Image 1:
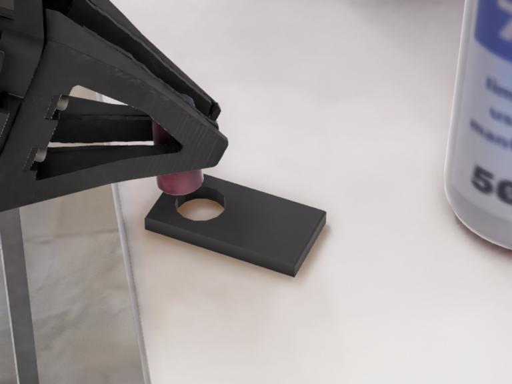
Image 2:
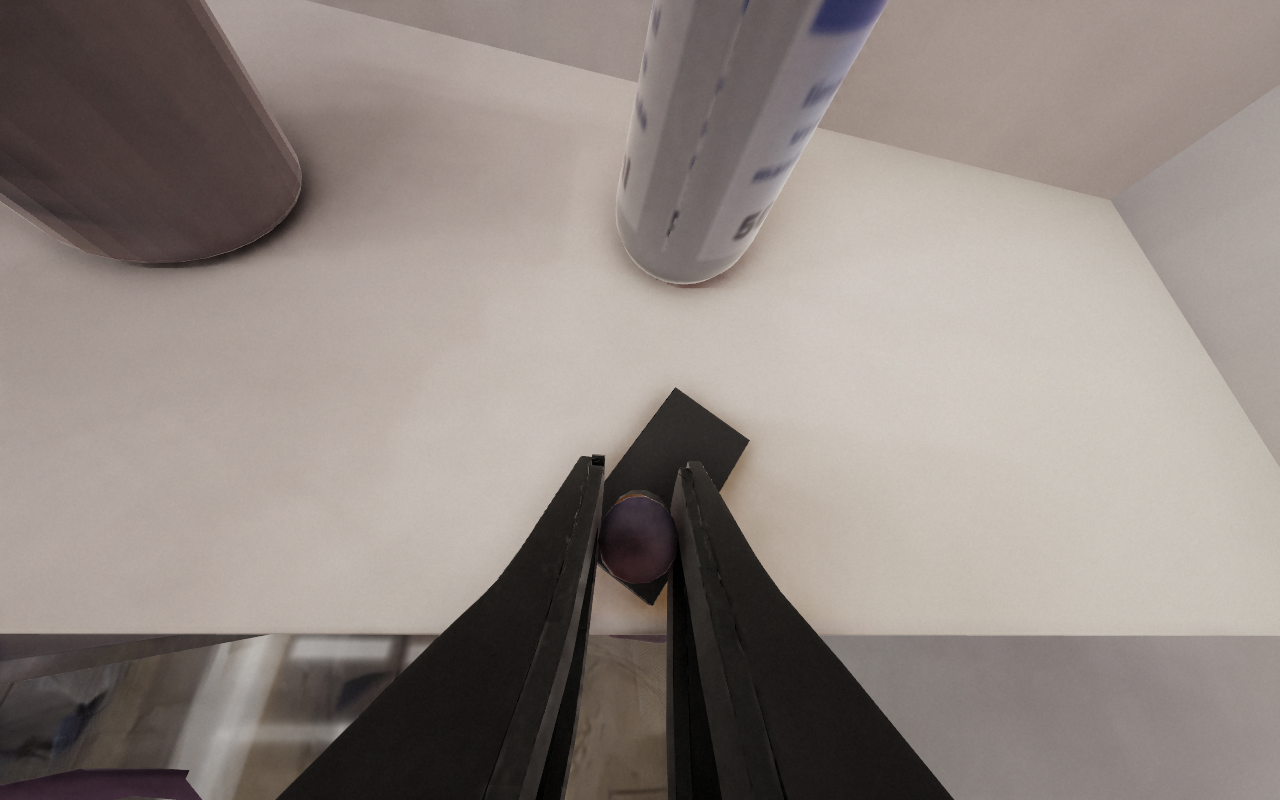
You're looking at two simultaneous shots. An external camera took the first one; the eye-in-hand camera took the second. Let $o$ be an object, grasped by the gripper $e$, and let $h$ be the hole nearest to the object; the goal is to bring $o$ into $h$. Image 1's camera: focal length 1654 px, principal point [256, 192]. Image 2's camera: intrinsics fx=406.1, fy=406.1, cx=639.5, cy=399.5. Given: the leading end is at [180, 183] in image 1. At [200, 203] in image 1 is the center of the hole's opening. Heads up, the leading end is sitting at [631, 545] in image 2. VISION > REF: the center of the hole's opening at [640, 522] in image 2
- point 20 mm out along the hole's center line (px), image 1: [200, 161]
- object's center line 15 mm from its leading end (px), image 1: [176, 147]
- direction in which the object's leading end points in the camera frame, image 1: [0.05, 0.81, 0.59]
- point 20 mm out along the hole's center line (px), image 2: [657, 511]
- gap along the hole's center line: 7.4 mm
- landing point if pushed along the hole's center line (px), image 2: [626, 547]
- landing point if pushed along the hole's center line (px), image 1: [180, 198]
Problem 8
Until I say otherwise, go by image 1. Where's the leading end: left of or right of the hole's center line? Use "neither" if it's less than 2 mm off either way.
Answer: left
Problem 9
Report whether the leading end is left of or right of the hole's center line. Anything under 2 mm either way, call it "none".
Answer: left
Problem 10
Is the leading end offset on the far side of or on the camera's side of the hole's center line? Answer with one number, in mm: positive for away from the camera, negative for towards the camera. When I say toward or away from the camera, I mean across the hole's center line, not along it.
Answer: 2.8
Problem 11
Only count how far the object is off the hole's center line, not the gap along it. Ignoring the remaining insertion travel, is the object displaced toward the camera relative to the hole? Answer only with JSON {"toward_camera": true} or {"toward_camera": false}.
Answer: {"toward_camera": false}
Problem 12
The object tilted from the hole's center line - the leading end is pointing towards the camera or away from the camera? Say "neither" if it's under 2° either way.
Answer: towards
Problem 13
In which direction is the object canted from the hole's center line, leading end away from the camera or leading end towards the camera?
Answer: towards
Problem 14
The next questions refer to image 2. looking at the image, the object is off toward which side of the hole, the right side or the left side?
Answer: the left side
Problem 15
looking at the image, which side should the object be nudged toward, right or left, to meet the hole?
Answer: right
